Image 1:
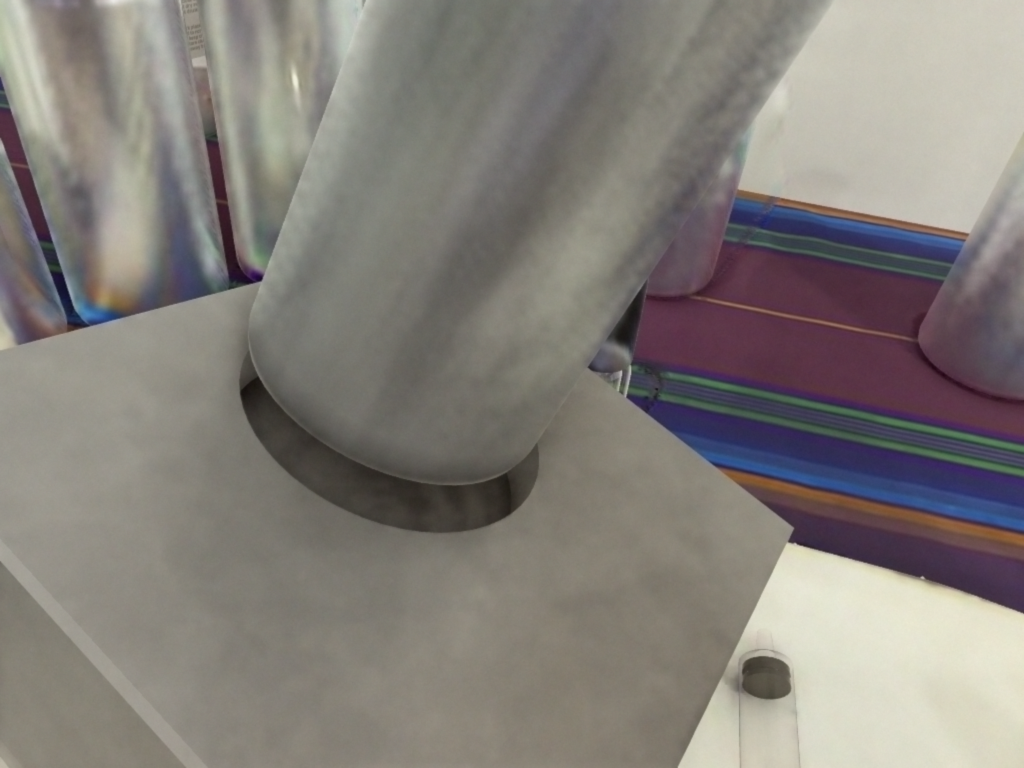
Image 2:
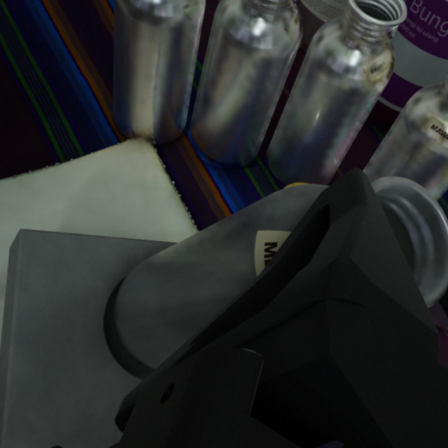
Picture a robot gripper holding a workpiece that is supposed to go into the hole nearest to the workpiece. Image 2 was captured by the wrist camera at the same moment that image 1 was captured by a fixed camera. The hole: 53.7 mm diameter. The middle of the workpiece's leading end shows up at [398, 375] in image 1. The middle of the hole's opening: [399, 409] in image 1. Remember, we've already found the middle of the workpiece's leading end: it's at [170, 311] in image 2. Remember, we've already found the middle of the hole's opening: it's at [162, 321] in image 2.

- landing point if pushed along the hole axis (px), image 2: [167, 313]
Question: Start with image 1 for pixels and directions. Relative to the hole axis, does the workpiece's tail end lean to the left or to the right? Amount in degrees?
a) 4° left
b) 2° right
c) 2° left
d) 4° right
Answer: b
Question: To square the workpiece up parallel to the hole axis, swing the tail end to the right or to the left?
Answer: left
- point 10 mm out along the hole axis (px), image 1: [419, 366]
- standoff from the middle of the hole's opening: 4 mm
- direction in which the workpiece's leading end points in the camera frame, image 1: [-0.45, 0.73, 0.51]
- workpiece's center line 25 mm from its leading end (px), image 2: [193, 304]
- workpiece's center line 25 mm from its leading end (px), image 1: [457, 259]
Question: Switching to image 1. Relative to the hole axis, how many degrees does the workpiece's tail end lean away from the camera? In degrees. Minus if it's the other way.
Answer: 2
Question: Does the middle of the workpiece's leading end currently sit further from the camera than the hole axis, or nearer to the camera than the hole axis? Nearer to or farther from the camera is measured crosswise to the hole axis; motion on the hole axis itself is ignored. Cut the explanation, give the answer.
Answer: further
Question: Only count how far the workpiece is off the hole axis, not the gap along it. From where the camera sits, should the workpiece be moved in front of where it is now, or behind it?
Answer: in front
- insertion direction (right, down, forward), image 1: [-0.42, 0.73, 0.54]
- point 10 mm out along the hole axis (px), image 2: [170, 318]
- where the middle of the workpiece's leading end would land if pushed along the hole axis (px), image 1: [391, 391]
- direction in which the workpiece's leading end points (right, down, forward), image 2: [-0.55, 0.26, 0.80]
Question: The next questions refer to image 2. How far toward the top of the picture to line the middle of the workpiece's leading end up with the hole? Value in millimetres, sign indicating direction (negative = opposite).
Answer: -3
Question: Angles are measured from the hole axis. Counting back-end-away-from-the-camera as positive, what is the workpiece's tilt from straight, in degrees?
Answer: 2 degrees
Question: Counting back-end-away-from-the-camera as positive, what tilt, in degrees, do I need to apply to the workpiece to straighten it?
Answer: -2 degrees
